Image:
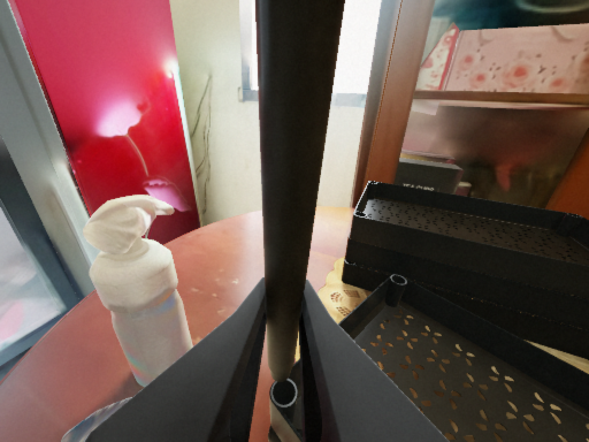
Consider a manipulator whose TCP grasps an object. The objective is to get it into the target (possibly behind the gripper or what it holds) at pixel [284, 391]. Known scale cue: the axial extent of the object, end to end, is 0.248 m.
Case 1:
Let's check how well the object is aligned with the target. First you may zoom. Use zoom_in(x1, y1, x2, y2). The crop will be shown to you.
zoom_in(210, 322, 330, 442)
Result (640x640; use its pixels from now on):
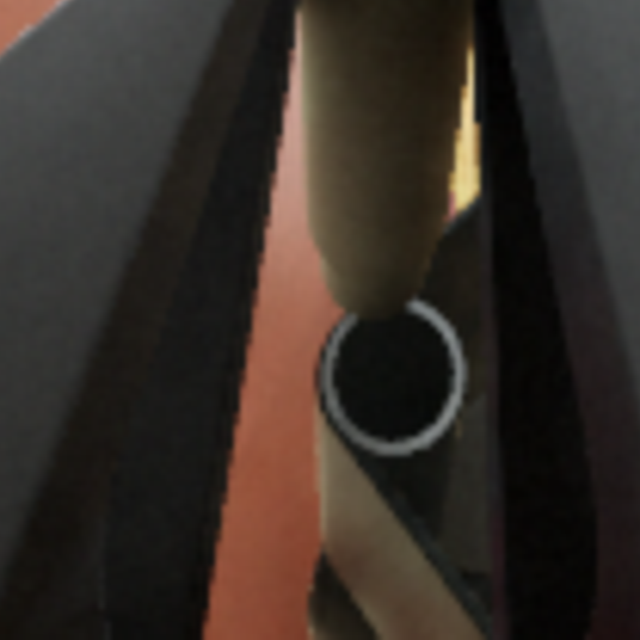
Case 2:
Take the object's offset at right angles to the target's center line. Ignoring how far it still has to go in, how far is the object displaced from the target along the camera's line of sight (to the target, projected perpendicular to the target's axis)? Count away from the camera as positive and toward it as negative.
+9.4 mm
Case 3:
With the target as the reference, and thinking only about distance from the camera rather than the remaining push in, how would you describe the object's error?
Further from the camera than the target
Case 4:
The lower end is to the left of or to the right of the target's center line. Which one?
Left
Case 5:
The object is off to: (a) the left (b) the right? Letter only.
a
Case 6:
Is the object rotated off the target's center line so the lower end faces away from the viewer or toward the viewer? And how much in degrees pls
Away, 12°
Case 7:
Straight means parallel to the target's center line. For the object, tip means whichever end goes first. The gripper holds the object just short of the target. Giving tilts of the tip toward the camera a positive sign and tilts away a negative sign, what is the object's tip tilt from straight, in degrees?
-12°
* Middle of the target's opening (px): x=393, y=371
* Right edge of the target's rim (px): x=451, y=375
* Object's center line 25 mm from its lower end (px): x=379, y=174
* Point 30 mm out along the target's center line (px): x=405, y=217
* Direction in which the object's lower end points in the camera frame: [-0.06, 0.78, 0.62]
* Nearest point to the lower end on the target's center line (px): x=395, y=341
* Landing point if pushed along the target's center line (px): x=372, y=289
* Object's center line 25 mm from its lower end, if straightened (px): x=382, y=128
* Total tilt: 12°
